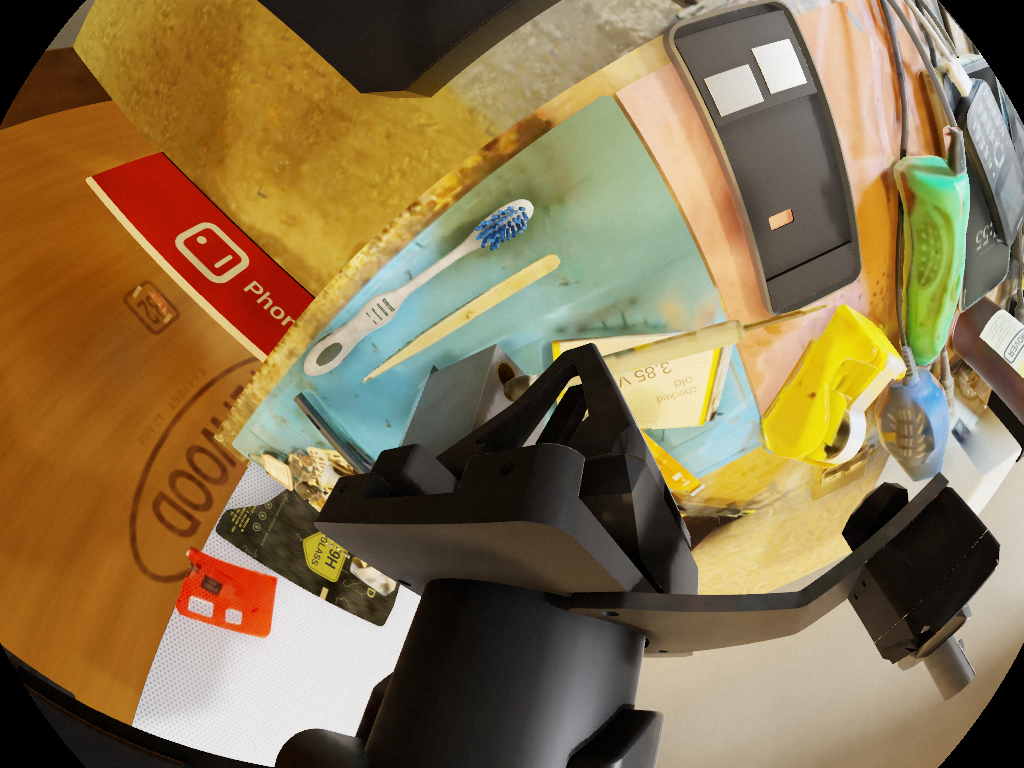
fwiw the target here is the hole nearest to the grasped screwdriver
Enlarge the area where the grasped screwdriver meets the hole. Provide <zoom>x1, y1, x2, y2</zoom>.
<zoom>440, 350, 540, 450</zoom>
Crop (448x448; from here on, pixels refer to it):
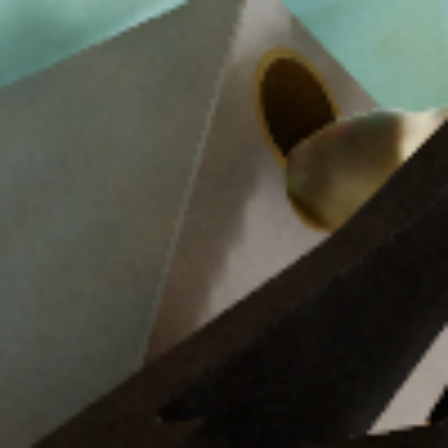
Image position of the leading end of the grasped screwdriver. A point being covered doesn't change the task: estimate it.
[312, 188]
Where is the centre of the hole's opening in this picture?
[300, 116]
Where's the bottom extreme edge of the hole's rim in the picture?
[322, 174]
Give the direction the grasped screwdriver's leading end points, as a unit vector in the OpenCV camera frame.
[-0.80, 0.22, 0.56]
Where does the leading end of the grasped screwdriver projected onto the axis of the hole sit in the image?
[306, 114]
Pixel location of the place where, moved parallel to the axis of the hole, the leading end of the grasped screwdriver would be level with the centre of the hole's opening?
[307, 190]
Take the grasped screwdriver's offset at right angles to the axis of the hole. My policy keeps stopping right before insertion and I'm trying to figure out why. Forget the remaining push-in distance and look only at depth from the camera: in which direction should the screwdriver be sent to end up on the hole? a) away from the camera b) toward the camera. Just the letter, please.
a
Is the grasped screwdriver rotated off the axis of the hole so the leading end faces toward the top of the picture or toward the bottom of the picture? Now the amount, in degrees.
4 degrees up
